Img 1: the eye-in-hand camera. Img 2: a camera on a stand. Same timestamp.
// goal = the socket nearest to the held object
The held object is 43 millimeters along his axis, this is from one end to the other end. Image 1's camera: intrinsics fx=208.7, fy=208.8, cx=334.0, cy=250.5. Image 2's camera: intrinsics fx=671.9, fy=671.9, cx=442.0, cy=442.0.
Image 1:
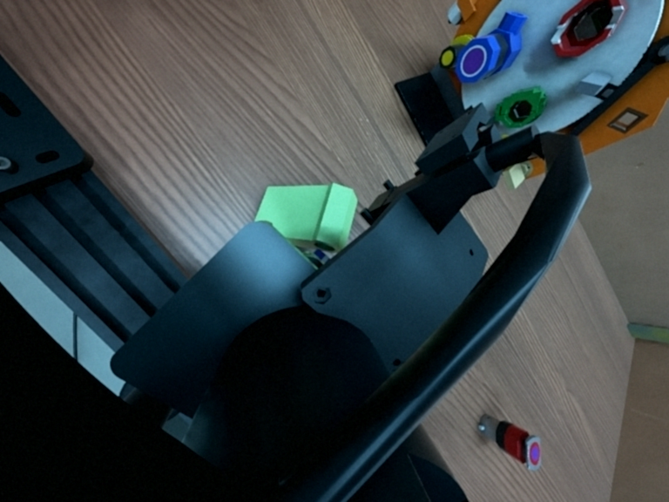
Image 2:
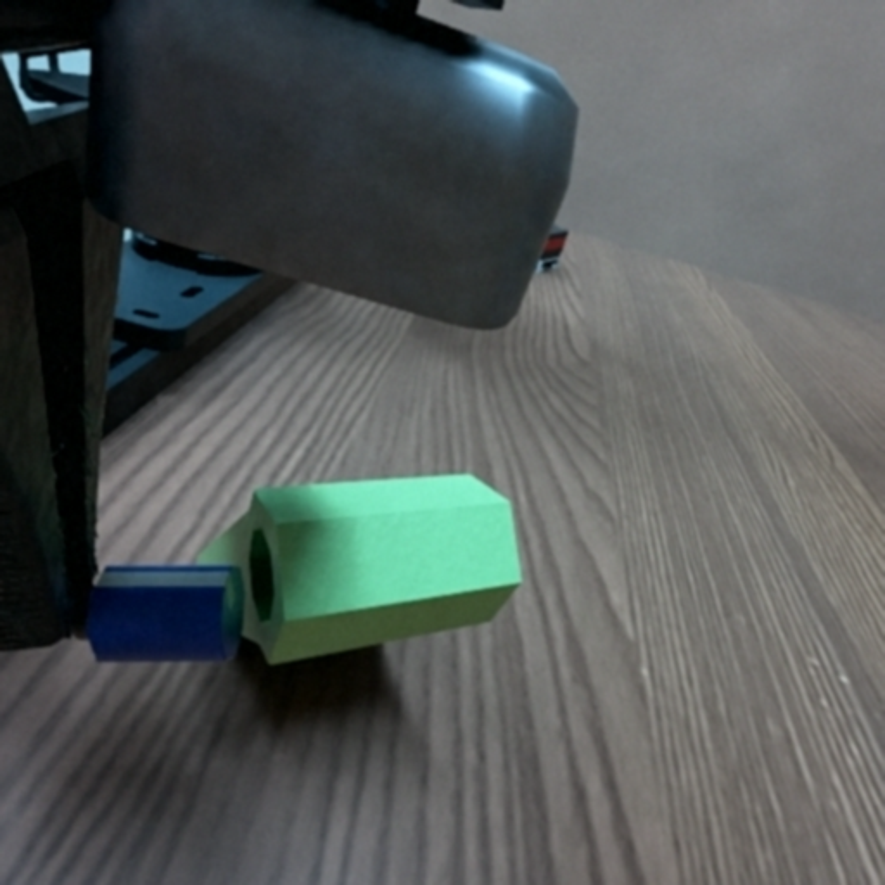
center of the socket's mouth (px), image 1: (324, 247)
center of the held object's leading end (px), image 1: (325, 255)
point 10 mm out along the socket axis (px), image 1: (321, 258)
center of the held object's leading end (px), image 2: (233, 611)
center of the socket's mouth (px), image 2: (260, 574)
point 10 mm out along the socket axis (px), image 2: (206, 581)
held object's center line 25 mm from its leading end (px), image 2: (96, 612)
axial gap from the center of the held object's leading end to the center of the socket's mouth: 5.4 mm
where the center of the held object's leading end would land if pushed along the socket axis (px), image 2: (262, 607)
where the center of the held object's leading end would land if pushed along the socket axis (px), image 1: (326, 249)

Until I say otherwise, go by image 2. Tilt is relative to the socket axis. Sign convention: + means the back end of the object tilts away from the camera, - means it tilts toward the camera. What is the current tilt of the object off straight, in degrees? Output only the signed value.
+25

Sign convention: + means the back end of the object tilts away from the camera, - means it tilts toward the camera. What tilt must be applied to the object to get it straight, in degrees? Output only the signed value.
-25

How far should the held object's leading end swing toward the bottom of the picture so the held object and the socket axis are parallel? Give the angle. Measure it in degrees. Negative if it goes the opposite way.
-8

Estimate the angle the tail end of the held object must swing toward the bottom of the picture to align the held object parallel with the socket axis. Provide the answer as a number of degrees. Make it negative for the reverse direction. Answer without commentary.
8

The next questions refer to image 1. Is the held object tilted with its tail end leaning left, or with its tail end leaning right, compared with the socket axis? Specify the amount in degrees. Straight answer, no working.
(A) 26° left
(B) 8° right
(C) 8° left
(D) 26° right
A

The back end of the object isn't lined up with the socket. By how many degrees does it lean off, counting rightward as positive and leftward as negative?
-26°
